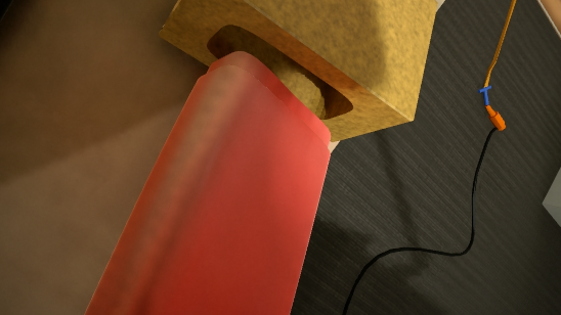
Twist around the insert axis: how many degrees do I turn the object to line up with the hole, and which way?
13°, counterclockwise
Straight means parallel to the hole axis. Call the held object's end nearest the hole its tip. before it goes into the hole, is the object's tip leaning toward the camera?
no
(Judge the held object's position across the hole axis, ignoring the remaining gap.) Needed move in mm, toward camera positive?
2.2 mm
